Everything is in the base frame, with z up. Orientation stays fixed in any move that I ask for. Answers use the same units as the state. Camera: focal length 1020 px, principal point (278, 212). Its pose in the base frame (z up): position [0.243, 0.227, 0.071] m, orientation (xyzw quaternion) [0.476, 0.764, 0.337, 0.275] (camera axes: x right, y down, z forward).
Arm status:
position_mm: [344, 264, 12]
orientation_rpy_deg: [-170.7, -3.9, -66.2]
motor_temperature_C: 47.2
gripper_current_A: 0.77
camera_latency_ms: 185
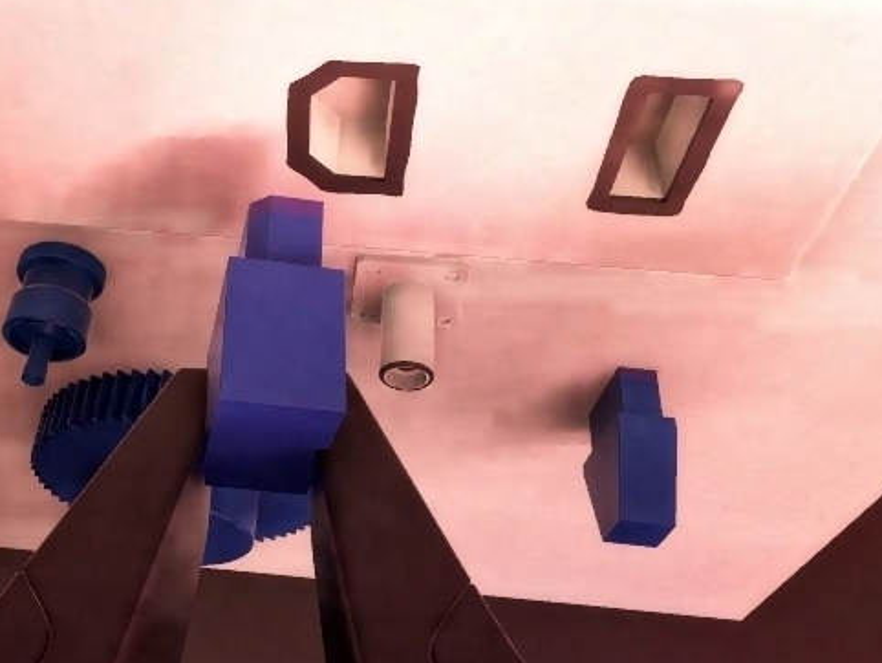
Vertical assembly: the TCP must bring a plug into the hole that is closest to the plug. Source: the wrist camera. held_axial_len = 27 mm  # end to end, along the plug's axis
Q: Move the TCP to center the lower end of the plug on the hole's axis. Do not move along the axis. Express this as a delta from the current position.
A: [-6, 6, 0]

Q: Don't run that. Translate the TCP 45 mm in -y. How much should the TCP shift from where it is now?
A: [0, -45, 0]
